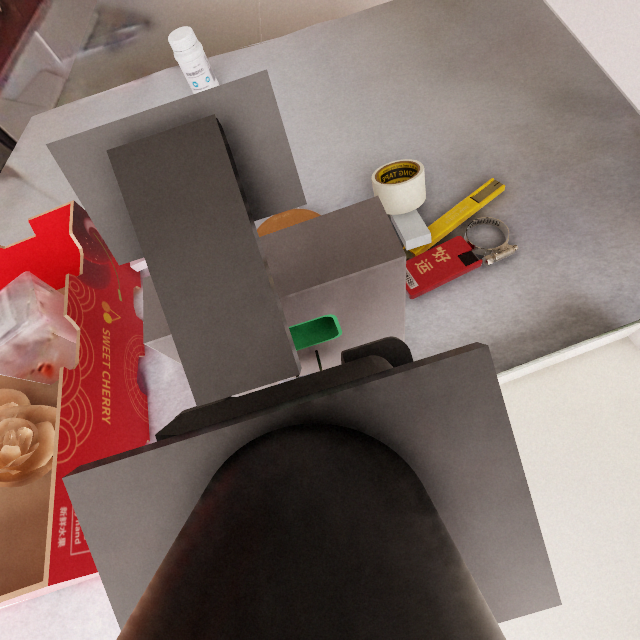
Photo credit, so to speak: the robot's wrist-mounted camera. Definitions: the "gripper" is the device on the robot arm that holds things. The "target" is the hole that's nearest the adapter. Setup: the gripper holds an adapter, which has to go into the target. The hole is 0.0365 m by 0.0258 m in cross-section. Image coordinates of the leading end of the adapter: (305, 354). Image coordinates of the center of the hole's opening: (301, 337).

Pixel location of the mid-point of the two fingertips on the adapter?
(318, 403)
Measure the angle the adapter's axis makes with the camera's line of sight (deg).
66.9
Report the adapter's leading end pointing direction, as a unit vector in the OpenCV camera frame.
[-0.23, -0.85, 0.47]
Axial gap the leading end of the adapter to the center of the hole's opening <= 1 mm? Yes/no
yes
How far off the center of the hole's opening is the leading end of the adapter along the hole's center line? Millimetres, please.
1 mm
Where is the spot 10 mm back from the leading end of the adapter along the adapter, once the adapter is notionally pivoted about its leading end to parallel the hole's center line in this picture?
(309, 371)
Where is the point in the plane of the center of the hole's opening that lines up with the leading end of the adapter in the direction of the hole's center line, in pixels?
(304, 353)
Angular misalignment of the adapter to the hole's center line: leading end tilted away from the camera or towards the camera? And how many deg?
0.2° away
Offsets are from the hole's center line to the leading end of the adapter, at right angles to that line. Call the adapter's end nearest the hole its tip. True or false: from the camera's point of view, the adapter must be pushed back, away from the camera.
False
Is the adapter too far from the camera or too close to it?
Too far from the camera, by 21 mm.
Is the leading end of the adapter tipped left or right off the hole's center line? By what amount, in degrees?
0.7° right
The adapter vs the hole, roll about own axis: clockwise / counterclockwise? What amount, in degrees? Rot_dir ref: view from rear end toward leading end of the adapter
8.1° clockwise
